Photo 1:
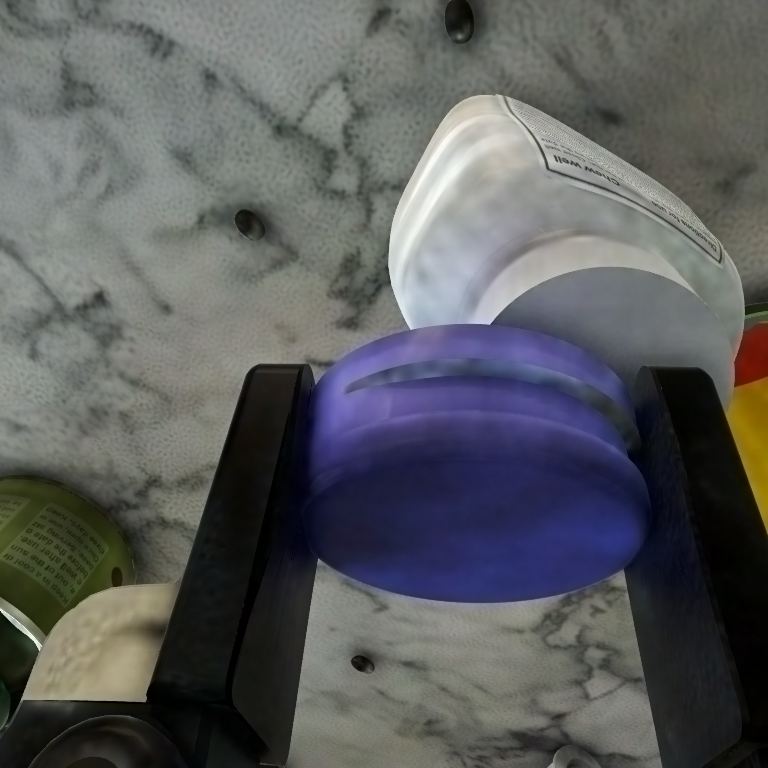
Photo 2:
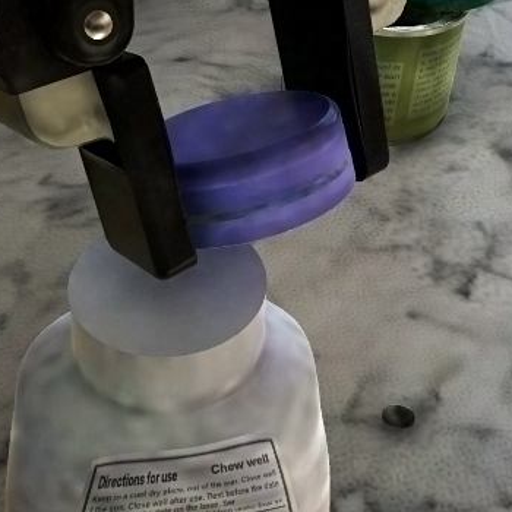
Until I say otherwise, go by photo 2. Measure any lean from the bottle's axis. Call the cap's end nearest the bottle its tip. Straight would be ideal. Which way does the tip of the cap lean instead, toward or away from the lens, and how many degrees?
Toward the lens, 21°
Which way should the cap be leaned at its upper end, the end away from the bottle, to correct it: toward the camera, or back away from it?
Toward the camera
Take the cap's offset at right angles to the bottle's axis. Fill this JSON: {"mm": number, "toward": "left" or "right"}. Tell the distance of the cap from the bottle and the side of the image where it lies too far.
{"mm": 14.4, "toward": "right"}
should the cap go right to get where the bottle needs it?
no
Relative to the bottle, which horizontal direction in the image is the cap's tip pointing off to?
Right
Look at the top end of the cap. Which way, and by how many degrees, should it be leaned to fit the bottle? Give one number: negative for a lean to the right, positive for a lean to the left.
-16°
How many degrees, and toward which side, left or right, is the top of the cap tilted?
16 degrees, left
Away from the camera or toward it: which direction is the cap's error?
Away from the camera.
